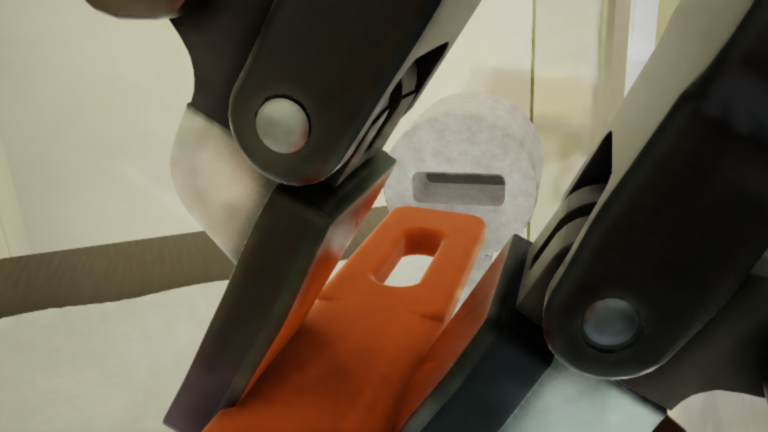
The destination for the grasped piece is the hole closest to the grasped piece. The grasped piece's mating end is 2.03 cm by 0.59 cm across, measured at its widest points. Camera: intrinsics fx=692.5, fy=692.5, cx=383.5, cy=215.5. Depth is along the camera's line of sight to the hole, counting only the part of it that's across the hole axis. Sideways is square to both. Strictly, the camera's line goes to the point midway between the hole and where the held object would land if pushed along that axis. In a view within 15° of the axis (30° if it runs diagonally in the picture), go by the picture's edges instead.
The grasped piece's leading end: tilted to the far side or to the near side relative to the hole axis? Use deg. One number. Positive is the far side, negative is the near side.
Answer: +3
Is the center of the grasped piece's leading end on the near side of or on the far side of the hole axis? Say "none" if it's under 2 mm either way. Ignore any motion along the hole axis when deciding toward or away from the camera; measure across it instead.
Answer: none
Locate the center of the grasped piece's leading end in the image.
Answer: (440, 221)
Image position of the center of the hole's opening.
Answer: (457, 188)
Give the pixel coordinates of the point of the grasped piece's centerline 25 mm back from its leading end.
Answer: (413, 264)
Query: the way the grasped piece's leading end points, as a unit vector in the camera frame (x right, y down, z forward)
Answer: [0.27, -0.31, 0.91]
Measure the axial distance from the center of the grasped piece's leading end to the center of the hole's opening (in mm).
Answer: 21.1
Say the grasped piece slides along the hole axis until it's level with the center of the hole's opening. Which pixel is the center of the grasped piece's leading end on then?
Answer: (456, 189)
